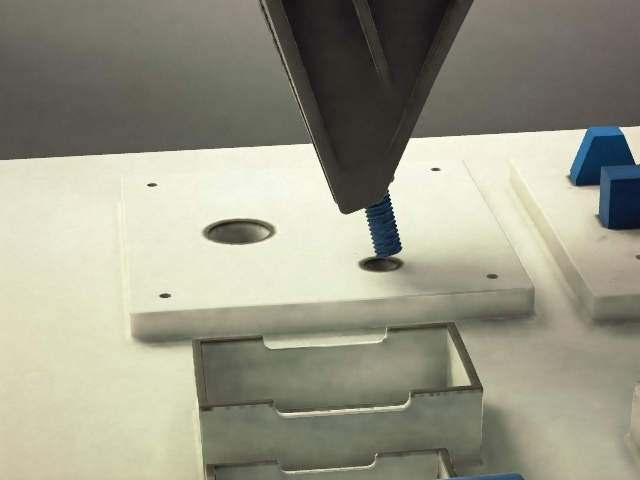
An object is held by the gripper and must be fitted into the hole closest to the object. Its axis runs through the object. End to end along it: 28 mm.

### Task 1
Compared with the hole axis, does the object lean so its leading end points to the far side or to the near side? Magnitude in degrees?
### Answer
near side, 9.1 degrees
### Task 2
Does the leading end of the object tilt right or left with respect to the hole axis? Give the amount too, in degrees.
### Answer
right, 12.1 degrees
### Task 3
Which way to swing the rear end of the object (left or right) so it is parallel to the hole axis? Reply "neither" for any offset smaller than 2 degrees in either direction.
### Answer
right
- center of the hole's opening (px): (380, 264)
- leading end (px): (389, 253)
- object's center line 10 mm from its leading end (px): (381, 219)
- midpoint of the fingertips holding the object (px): (360, 201)
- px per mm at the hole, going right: 3.5
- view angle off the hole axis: 67.9 degrees
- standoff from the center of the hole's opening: 3.4 mm
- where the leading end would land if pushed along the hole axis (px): (389, 264)
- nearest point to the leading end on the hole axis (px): (380, 253)
